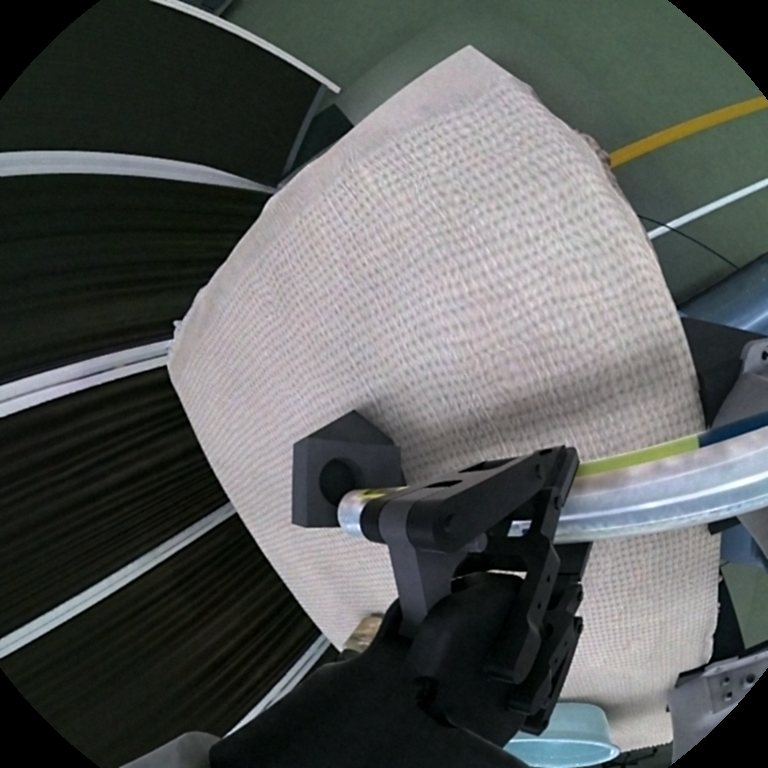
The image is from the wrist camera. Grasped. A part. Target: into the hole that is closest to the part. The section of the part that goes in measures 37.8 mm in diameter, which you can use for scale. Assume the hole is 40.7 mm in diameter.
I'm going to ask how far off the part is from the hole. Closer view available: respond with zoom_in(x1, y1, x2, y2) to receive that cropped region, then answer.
zoom_in(260, 400, 440, 580)
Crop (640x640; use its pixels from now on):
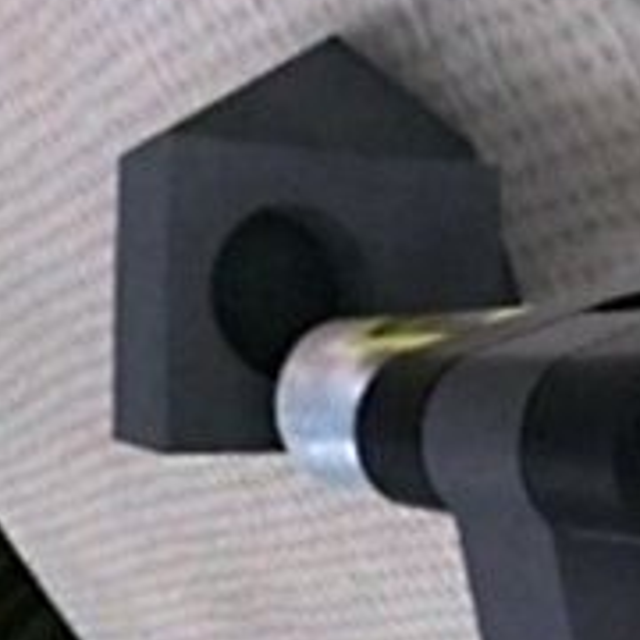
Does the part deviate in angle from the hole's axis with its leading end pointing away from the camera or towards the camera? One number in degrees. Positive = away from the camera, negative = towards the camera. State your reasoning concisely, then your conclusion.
Leading end at (343, 403)
10 mm back along its center line: (372, 404)
If it were straight, that would be at (365, 405)
The difference has a component of 7.4 px away from the camera
At about 4.11 px/mm, that's 7.4 / 4.11 = 1.8 mm
Its rear end leans asin(1.8 / 10) = 10° that way, so its leading end points towards the camera
Final answer: -10
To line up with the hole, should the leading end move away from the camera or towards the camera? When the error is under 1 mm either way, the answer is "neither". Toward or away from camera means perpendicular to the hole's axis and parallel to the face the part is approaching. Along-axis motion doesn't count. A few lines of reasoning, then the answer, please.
Leading end at (343, 403), hole at (294, 291)
Gap along the axis ≈ 4.7 mm
Pushed straight in, it lands at (334, 402)
Its miss has a component of 38.0 px away from the camera
Scale that way ≈ 4.02 px/mm
Offset = 38.0 / 4.02 = 9.5 mm
Final answer: towards
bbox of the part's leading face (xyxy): [273, 320, 408, 485]
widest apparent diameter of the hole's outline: 180 px
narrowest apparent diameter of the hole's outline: 163 px
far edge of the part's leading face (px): (408, 400)
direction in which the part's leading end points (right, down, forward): [-0.67, 0.27, 0.69]
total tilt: 10°
